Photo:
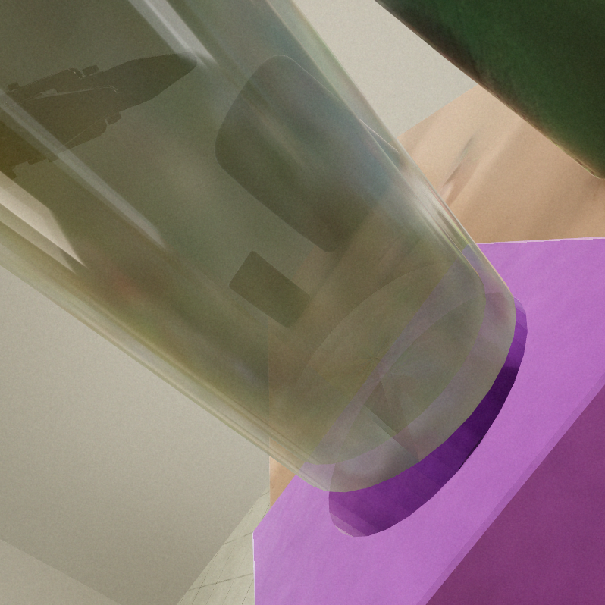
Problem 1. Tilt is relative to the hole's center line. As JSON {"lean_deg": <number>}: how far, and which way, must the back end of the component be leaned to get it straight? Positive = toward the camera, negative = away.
{"lean_deg": -12}

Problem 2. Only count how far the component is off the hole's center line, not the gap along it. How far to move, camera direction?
2.4 mm away from the camera.

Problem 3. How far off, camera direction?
2.4 mm too close to the camera.

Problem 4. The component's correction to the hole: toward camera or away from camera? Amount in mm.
Away from camera, 2.4 mm.

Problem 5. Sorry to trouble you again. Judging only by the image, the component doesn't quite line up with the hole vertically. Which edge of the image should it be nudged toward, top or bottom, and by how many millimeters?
Bottom, 3.4 mm

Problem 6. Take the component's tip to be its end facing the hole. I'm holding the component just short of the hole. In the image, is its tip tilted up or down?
Down

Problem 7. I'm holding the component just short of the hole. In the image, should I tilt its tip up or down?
Up

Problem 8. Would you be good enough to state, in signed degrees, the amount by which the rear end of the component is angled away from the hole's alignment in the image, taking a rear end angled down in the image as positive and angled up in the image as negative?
-7°
